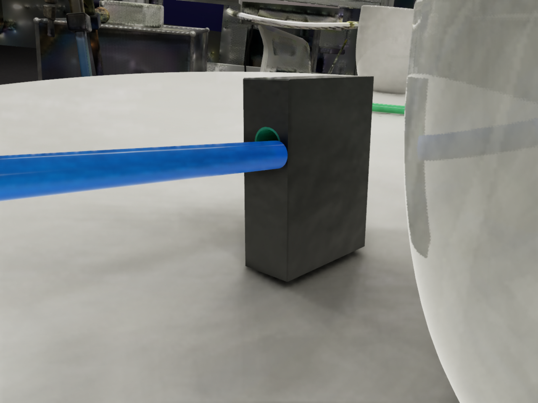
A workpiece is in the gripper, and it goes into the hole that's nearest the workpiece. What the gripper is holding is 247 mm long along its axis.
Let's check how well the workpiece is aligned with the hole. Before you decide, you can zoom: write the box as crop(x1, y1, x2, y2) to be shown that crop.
crop(180, 110, 300, 230)
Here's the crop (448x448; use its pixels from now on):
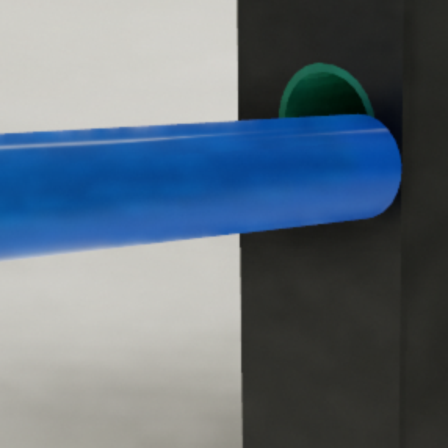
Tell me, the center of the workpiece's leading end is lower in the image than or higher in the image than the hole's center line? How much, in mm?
lower, 3.4 mm
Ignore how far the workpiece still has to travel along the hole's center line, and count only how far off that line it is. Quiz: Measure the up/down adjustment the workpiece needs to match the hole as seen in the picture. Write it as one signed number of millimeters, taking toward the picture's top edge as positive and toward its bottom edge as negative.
+3.4 mm
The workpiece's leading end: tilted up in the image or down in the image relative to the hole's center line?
down
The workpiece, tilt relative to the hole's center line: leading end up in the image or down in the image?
down
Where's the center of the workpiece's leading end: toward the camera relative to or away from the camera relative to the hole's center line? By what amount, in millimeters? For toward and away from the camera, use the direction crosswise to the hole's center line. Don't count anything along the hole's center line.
toward, 3.7 mm
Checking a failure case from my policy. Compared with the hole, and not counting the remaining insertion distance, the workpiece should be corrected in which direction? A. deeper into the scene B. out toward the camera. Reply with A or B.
A
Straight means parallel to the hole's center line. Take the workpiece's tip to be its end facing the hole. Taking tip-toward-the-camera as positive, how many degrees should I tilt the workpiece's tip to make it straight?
3 degrees
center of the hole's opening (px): x=326, y=128
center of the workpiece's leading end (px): x=360, y=166
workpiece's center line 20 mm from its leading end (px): x=172, y=183
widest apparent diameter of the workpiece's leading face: 105 px
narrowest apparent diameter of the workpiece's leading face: 80 px
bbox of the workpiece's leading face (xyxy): [321, 114, 401, 218]
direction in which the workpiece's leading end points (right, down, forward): [0.66, -0.13, 0.74]
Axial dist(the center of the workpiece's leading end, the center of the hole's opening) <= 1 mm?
yes
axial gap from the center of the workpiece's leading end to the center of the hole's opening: 0.8 mm
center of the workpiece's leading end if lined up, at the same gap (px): x=319, y=129
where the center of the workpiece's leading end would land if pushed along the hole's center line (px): x=368, y=165
